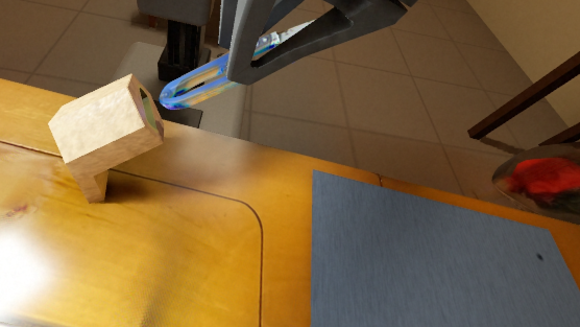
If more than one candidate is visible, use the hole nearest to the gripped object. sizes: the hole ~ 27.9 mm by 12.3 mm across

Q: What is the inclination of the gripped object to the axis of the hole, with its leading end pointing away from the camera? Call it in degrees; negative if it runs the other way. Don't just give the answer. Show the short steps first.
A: If it were straight, the gripped object would be seen about 78° from end-on
It's seen about 67° from end-on
Its back end leans 78 - 67 = 11° towards the camera, so its leading end points away from the camera
Answer: +11
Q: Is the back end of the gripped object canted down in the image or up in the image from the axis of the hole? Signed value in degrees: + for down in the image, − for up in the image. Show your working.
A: Leading end at (161, 102)
50 mm back along its center line: (236, 67)
If it were straight, that would be at (237, 66)
The difference has a component of 0.3 px down in the image
At about 1.73 px/mm, that's 0.3 / 1.73 = 0.2 mm
Its back end leans asin(0.2 / 50) = 0° that way
Answer: 0
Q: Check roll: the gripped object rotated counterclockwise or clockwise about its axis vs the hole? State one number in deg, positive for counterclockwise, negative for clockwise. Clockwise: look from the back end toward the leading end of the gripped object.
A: -9
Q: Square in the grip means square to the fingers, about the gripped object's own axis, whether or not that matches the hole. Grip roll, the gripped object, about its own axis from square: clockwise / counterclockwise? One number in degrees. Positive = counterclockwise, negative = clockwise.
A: -1
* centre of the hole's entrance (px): (147, 108)
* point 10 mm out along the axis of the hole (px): (163, 100)
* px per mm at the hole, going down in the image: 1.7
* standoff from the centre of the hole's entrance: 8.5 mm
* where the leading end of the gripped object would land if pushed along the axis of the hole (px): (147, 108)
